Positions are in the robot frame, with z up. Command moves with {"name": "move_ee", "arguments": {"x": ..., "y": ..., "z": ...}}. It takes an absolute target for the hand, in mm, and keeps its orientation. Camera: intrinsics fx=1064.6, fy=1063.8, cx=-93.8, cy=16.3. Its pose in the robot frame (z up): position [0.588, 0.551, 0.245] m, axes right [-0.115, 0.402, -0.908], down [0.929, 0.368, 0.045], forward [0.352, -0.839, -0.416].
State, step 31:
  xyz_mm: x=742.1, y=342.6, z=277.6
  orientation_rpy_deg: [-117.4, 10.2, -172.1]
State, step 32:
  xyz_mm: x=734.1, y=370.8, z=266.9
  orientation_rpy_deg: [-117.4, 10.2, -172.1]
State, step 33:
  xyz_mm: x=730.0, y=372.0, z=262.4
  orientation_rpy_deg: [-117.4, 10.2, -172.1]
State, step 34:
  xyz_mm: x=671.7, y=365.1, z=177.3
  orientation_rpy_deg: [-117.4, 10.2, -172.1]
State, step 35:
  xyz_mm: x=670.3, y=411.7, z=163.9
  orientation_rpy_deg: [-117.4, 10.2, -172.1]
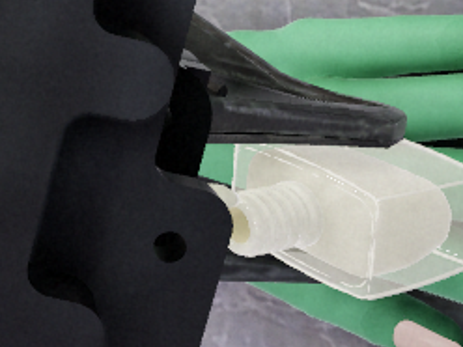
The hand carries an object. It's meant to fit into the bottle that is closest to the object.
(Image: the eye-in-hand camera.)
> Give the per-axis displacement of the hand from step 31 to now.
x=-71.8, y=69.1, z=-113.7
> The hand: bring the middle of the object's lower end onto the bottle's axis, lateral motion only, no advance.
{"name": "move_ee", "arguments": {"x": 677.2, "y": 410.0, "z": 163.9}}
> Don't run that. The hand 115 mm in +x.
{"name": "move_ee", "arguments": {"x": 785.3, "y": 411.7, "z": 163.9}}
